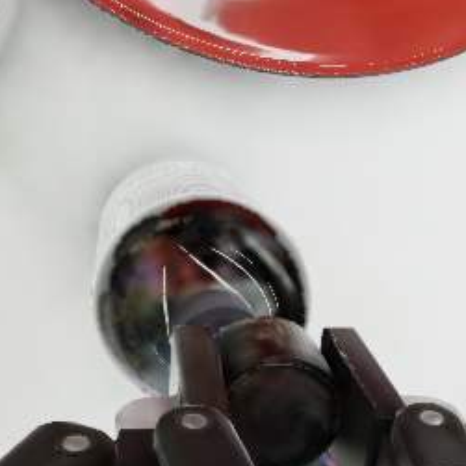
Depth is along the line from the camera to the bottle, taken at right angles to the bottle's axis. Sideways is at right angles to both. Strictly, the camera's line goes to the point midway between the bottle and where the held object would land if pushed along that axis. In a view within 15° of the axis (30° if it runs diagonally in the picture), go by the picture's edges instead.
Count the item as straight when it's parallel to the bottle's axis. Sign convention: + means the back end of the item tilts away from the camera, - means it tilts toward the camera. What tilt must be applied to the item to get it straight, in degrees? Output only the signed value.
-6
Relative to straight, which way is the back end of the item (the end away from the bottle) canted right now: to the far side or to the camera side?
Far side
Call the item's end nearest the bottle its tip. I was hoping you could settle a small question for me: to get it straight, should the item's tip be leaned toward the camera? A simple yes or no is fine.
No
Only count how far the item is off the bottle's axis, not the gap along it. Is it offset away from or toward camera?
Away
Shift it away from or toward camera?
Toward
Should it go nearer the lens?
Yes
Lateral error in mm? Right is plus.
6 mm
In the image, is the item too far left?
No
